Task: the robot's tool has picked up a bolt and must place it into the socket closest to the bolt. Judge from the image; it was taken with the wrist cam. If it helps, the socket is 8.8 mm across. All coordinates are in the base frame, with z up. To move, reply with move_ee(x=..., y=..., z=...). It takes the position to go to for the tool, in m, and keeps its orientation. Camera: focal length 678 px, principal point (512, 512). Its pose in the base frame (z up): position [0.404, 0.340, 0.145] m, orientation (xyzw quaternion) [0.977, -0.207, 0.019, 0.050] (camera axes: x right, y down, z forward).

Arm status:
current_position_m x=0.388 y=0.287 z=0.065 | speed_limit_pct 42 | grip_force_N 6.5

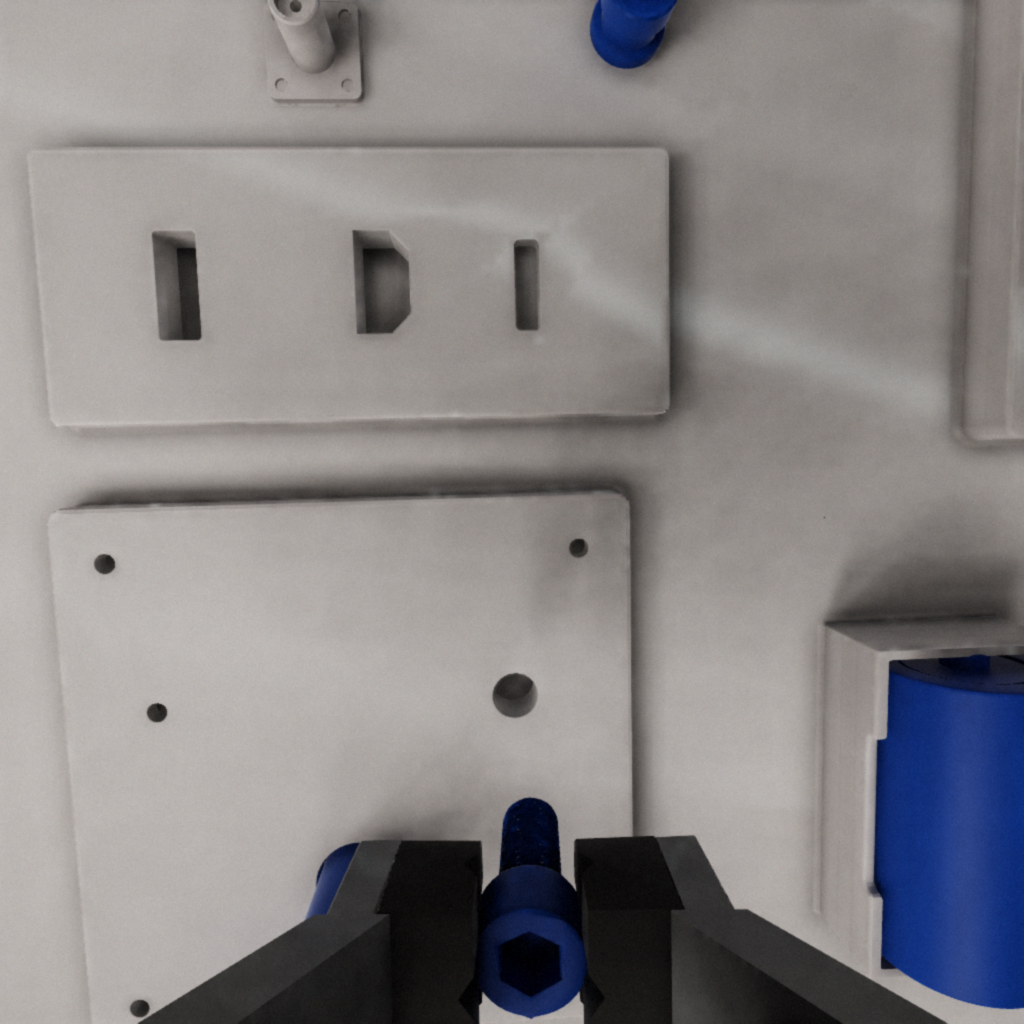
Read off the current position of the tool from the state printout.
x=0.388 y=0.287 z=0.065
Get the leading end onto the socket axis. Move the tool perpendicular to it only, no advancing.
move_ee(x=0.391, y=0.293, z=0.065)
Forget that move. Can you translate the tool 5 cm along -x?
move_ee(x=0.338, y=0.287, z=0.065)
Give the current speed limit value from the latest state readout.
42%
